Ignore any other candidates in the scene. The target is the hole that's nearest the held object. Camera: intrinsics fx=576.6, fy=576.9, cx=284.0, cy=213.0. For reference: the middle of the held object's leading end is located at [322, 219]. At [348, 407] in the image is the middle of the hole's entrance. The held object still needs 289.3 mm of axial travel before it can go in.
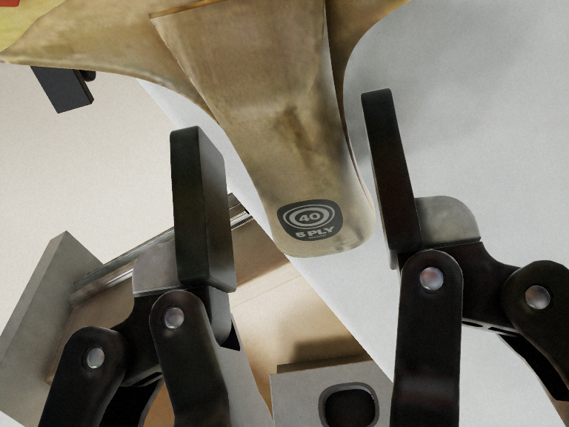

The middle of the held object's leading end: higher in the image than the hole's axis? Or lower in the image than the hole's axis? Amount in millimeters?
Higher, 24.9 mm

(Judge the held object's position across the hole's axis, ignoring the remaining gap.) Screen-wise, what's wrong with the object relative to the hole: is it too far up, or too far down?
It's too far up on the screen.

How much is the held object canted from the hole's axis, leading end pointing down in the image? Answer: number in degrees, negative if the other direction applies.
-1

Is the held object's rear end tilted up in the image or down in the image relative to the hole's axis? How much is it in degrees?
Down, 1 deg

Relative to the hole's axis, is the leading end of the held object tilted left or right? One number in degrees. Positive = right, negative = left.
1

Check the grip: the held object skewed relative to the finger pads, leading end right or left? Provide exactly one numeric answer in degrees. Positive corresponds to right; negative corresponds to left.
-2

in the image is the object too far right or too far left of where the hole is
too far right

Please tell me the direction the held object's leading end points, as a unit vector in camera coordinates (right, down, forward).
[0.18, 0.39, 0.90]

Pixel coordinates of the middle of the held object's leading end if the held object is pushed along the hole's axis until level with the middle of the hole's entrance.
[364, 373]

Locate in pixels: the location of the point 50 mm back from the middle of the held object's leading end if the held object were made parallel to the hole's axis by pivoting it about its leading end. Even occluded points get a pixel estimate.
[299, 135]

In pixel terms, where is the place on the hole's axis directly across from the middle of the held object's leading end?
[282, 296]
